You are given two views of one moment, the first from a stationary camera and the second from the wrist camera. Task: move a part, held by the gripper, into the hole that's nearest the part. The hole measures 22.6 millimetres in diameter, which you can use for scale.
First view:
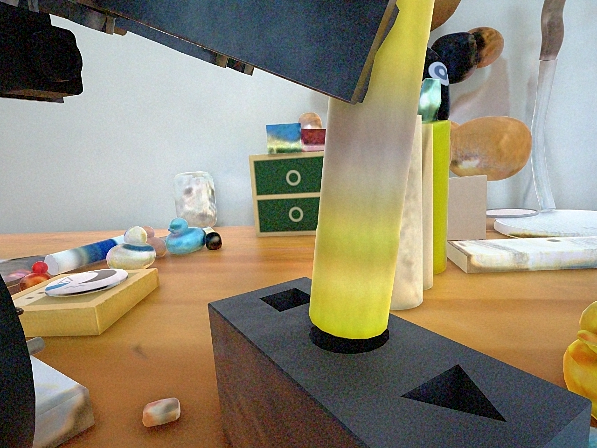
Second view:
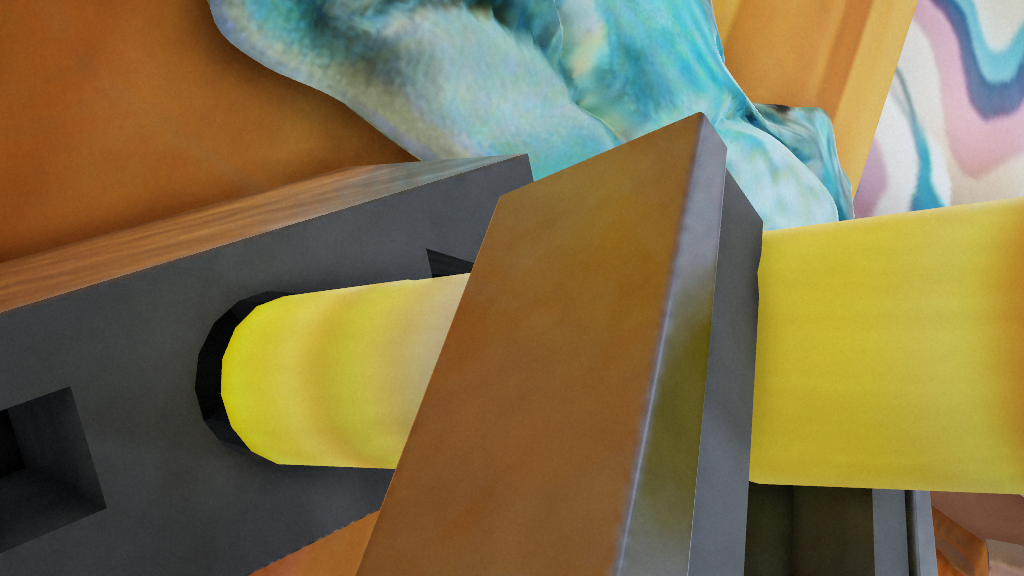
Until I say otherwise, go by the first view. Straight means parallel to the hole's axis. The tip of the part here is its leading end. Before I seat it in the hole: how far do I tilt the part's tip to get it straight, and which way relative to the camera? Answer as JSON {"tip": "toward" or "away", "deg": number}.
{"tip": "toward", "deg": 3}

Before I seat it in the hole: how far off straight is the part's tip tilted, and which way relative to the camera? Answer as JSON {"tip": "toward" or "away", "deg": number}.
{"tip": "away", "deg": 3}

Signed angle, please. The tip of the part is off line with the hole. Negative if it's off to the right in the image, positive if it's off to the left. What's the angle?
9°

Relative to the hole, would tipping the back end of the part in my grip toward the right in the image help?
No

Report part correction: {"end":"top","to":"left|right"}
{"end":"top","to":"left"}
